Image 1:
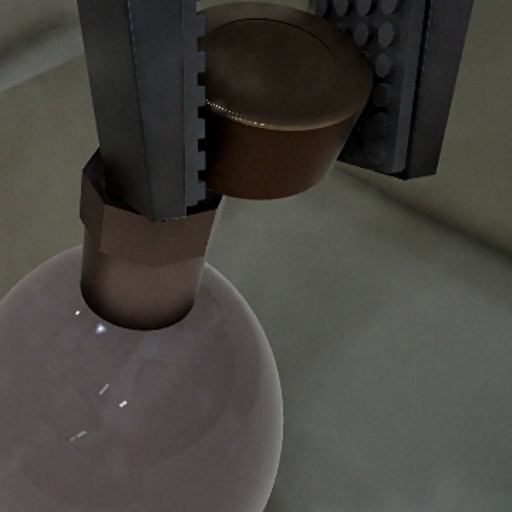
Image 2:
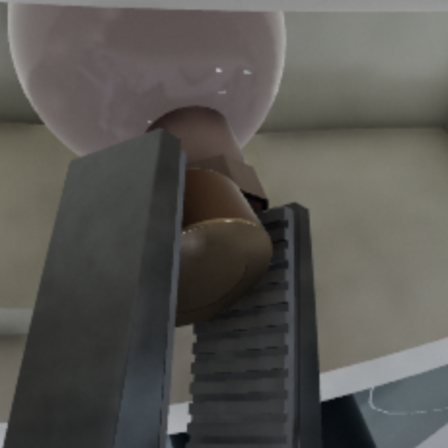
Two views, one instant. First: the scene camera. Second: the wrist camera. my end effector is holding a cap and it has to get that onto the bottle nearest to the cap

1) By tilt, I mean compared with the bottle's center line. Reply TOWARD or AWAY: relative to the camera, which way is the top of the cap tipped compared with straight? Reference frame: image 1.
TOWARD
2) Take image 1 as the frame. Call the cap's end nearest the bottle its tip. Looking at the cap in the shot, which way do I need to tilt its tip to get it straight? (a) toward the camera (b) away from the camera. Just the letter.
a
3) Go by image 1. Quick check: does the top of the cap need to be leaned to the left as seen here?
Yes.
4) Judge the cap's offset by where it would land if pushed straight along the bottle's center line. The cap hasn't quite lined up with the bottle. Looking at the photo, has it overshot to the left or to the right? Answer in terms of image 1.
It has overshot to the right.
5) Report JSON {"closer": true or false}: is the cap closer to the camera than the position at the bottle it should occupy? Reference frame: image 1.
{"closer": false}
